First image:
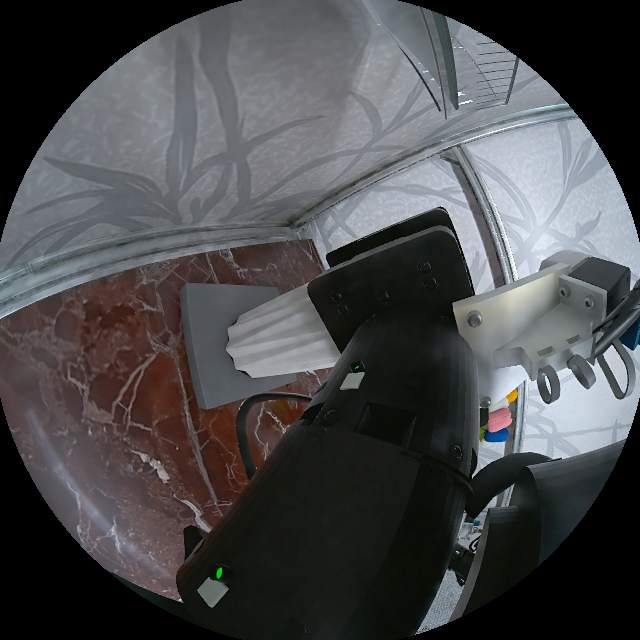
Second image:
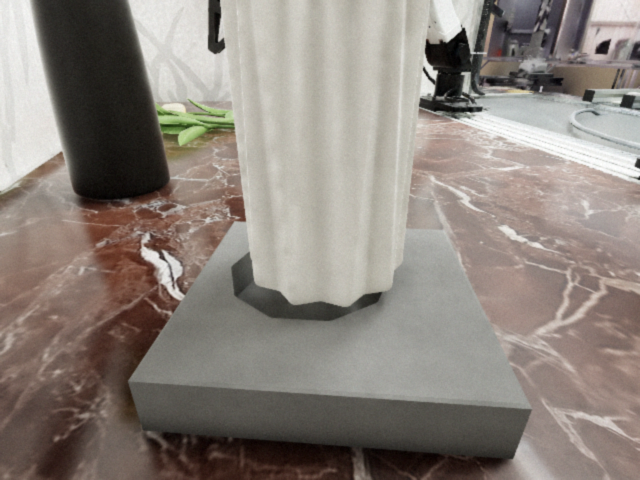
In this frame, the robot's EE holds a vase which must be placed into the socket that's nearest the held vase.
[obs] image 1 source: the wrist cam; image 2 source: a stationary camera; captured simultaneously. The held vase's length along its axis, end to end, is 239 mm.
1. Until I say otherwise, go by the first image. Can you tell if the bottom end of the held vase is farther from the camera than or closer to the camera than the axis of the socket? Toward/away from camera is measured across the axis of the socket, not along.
Closer
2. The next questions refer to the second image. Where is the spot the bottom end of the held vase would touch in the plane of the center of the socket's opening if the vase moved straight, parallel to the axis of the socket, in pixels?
(325, 271)
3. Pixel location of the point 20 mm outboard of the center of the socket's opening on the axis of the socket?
(309, 238)
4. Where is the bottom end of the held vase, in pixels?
(325, 264)
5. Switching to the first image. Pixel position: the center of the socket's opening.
(256, 345)
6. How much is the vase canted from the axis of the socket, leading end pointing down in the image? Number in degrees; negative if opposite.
0.9
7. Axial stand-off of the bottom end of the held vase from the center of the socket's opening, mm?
5 mm
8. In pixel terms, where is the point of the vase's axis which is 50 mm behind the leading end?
(277, 338)
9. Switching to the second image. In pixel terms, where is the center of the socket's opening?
(309, 270)
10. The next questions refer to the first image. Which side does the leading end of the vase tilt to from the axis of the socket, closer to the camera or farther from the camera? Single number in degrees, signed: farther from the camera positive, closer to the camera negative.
-1.0
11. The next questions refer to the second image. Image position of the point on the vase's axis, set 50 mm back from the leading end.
(325, 177)
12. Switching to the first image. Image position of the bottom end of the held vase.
(252, 345)
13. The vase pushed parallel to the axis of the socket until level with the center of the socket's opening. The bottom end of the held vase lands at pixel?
(250, 346)
